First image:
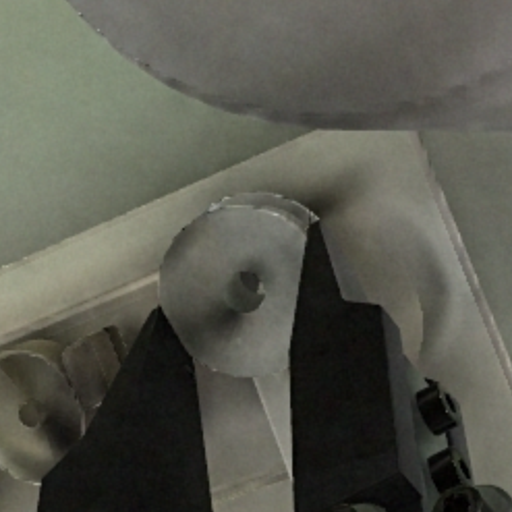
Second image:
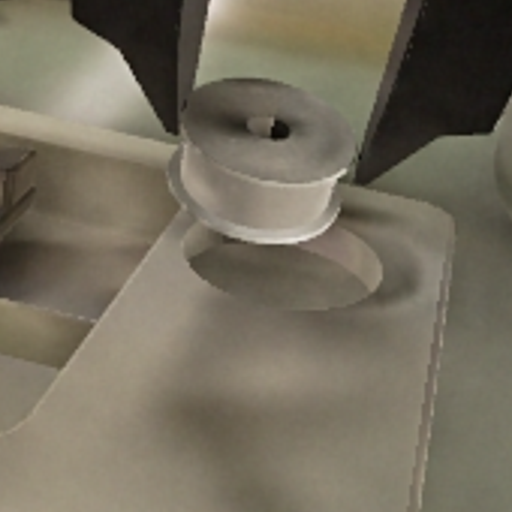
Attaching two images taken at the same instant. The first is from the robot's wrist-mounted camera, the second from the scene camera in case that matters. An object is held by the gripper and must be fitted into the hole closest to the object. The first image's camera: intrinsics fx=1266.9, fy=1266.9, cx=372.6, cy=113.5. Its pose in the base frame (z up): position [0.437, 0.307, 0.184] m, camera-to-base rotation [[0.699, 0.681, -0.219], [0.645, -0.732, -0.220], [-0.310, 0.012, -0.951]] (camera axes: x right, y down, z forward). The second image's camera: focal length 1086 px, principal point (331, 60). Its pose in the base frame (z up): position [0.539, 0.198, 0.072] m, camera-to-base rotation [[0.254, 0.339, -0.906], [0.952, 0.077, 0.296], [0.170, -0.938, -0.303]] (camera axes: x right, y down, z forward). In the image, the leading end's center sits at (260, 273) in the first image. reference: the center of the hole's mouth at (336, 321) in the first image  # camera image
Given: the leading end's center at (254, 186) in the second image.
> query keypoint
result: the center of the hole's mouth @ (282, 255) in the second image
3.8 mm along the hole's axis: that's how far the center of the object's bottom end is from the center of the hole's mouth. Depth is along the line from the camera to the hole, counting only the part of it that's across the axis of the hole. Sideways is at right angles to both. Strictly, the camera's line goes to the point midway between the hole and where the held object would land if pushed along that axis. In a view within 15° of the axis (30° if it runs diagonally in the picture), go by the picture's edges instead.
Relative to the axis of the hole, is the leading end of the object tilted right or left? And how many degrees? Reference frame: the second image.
5 deg left

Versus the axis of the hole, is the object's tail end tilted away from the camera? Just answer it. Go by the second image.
No

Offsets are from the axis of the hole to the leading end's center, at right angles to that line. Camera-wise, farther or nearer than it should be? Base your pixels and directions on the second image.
Farther

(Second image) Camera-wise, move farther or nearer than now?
Nearer
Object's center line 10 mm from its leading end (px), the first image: (244, 291)
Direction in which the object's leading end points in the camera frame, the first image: [0.14, -0.14, 0.98]
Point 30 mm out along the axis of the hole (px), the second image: (319, 47)
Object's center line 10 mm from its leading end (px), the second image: (268, 130)
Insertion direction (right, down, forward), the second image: [-0.17, 0.94, 0.30]
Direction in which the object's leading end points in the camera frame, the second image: [-0.24, 0.84, 0.48]
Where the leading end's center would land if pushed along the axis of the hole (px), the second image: (250, 209)
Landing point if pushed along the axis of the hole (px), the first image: (269, 270)

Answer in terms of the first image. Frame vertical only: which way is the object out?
Toward the top

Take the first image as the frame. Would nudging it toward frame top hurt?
Yes
